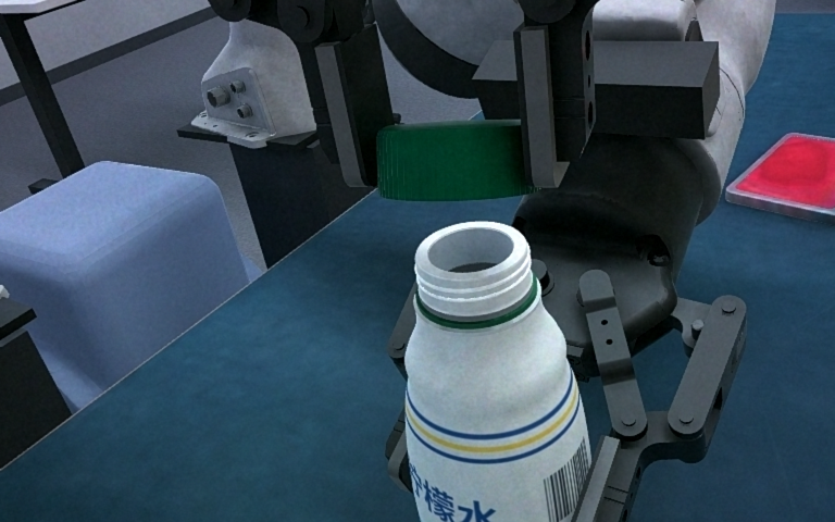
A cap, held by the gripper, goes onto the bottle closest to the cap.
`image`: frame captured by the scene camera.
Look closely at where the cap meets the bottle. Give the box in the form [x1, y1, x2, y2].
[270, 10, 690, 430]
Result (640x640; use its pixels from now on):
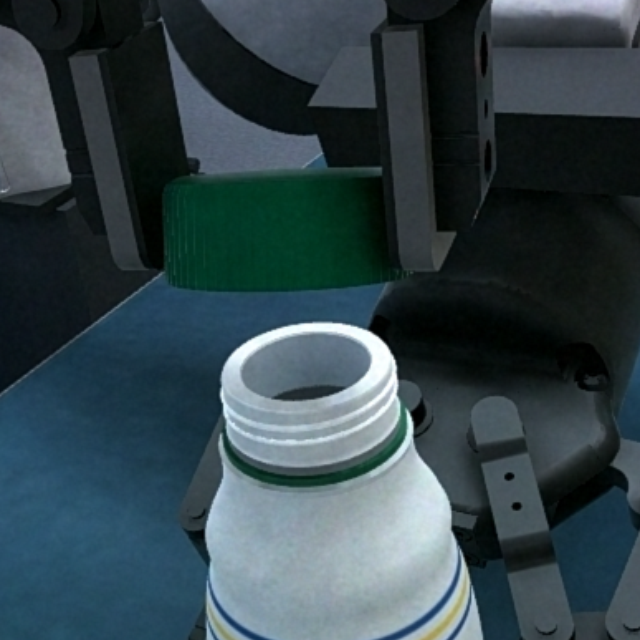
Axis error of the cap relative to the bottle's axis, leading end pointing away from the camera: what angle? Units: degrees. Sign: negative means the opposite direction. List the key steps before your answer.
If it were straight, the cap would be seen about 64° from end-on
It's seen about 84° from end-on
Its back end leans 84 - 64 = 20° farther from the camera, so its leading end points closer to the camera
So: -20
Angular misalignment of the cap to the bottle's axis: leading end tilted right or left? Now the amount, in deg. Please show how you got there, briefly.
Leading end at [288, 276]
10 mm back along its center line: [286, 216]
If it were straight, that would be at [281, 222]
The difference has a component of 6.1 px right
At about 6.01 px/mm, that's 6.1 / 6.01 = 1.0 mm
Its back end leans asin(1.0 / 10) = 6° that way, so its leading end points left
So: 6° left
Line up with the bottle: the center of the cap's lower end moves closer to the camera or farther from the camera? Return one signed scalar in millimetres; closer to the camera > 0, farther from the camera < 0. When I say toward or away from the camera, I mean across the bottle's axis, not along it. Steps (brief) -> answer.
Leading end at [288, 276], bottle at [305, 364]
Gap along the axis ≈ 29.4 mm
Pushed straight on, it lands at [308, 419]
Its miss has a component of 55.2 px closer to the camera
Scale that way ≈ 2.79 px/mm
Offset = 55.2 / 2.79 = 19.8 mm
So: -19.8
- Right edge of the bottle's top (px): [392, 352]
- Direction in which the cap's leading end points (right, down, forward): [0.05, 0.98, 0.20]
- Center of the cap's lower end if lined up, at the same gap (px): [286, 228]
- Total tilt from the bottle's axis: 21°
